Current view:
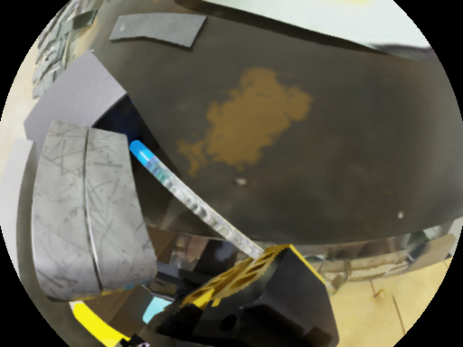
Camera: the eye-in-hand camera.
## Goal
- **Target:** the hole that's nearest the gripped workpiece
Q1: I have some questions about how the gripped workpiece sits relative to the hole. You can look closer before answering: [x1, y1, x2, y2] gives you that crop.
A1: [80, 100, 180, 200]
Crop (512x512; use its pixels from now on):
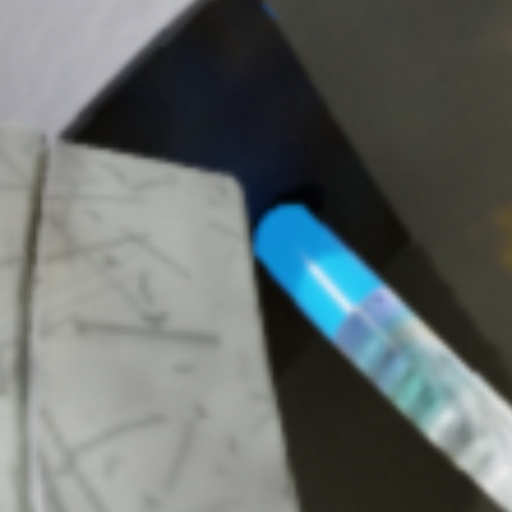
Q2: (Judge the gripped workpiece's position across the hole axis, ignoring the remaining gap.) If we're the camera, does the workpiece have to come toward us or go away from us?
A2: away from us
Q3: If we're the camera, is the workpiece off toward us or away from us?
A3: toward us
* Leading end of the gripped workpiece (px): (272, 222)
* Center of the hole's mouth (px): (283, 225)
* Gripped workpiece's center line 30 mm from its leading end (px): (459, 412)
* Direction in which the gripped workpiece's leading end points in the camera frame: [-0.72, -0.68, -0.15]
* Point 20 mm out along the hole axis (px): (388, 345)
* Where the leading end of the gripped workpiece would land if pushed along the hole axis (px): (261, 208)
